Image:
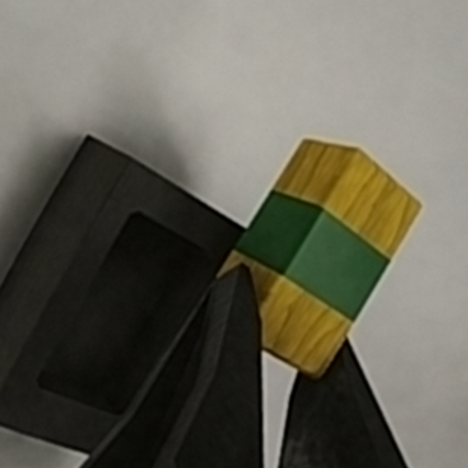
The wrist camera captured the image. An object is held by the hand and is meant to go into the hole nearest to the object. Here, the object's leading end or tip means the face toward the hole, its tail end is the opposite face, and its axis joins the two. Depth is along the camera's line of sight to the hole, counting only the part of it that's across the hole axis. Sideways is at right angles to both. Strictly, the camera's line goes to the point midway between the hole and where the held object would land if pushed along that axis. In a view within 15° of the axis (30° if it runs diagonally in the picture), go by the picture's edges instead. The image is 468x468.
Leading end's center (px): (286, 244)
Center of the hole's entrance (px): (126, 319)
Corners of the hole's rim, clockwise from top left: (133, 208), (217, 255), (122, 417), (33, 385)
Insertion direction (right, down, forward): [-0.55, -0.25, 0.80]
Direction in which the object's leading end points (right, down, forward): [-0.50, -0.18, 0.85]
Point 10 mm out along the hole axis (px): (143, 337)
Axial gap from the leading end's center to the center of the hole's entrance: 11.1 mm
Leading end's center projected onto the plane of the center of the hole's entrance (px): (261, 231)
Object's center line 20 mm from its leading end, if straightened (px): (339, 272)

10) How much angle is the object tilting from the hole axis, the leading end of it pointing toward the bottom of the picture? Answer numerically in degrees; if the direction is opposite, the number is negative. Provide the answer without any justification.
1.1

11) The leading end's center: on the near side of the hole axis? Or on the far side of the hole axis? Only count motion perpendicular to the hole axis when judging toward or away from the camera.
Far side

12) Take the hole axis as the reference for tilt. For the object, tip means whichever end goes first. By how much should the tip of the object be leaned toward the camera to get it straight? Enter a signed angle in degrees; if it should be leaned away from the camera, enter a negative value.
5.6°

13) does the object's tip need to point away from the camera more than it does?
no

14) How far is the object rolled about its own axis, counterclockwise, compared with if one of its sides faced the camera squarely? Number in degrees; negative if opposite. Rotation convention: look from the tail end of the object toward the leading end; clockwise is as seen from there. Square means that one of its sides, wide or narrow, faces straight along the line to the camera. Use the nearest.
-9.2

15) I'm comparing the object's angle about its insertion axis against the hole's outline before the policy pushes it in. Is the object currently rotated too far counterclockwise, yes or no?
No.

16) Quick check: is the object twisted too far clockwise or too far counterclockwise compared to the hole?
clockwise
